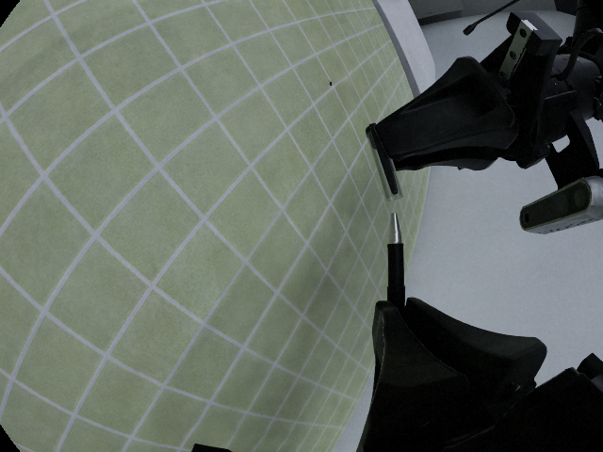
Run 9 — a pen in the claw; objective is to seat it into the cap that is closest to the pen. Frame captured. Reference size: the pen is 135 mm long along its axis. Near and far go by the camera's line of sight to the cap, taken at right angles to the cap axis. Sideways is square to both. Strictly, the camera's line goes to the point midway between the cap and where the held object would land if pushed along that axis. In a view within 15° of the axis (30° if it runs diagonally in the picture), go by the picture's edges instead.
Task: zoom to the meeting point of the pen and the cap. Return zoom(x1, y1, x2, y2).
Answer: zoom(350, 150, 460, 260)
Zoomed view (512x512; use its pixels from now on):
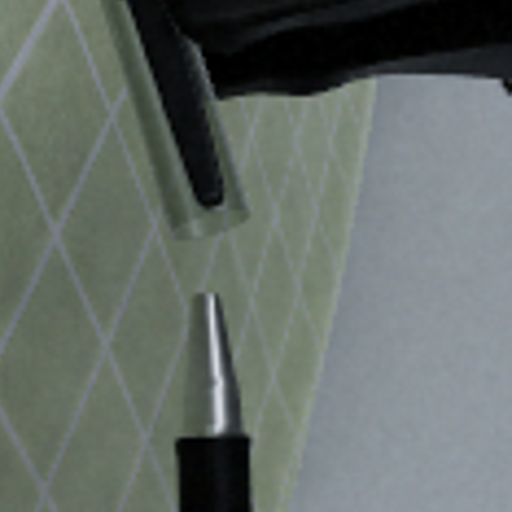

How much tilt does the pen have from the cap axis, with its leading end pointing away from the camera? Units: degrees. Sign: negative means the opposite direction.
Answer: -3

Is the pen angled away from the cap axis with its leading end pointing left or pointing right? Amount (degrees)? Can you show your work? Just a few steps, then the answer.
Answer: Leading end at (205, 294)
20 mm back along its center line: (214, 480)
If it were straight, that would be at (248, 475)
The difference has a component of 34.9 px left
At about 9.22 px/mm, that's 34.9 / 9.22 = 3.8 mm
Its back end leans asin(3.8 / 20) = 11° that way, so its leading end points right
Answer: right, 11°
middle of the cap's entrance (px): (210, 225)
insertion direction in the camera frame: [-0.17, -0.96, 0.22]
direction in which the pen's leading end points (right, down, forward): [-0.02, -0.99, 0.10]

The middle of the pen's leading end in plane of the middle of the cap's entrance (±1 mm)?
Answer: no
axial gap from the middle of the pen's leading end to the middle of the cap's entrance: 7.8 mm
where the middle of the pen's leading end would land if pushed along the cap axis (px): (186, 227)
